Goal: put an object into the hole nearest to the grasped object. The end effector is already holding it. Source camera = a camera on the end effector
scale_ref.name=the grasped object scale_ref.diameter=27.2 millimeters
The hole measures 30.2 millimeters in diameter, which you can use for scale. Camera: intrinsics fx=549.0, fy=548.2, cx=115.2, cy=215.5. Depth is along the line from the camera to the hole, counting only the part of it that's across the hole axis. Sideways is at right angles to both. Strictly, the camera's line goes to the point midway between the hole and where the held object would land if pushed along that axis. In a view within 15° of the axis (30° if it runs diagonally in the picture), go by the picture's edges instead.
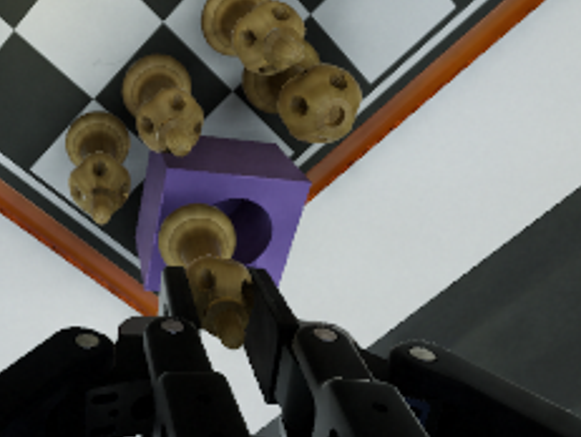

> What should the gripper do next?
Tilt the object's tail end 8 deg further from the camera, pivoting on its leading end. Shift the object 12.5 mm to the right and 8.4 mm further from the camera. Then push it straight in.
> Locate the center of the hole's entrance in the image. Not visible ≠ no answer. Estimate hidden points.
[232, 235]
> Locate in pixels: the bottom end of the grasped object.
[195, 237]
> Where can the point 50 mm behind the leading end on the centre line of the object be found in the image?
[220, 305]
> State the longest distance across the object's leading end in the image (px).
76 px
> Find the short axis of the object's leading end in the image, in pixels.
69 px
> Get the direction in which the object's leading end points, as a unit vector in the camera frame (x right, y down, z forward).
[0.00, -0.34, 0.94]
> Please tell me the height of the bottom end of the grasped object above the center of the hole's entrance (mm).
5.5 mm
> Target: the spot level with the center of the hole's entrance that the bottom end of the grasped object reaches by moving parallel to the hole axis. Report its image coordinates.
[192, 230]
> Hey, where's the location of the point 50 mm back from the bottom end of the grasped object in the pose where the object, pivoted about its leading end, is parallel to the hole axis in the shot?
[228, 326]
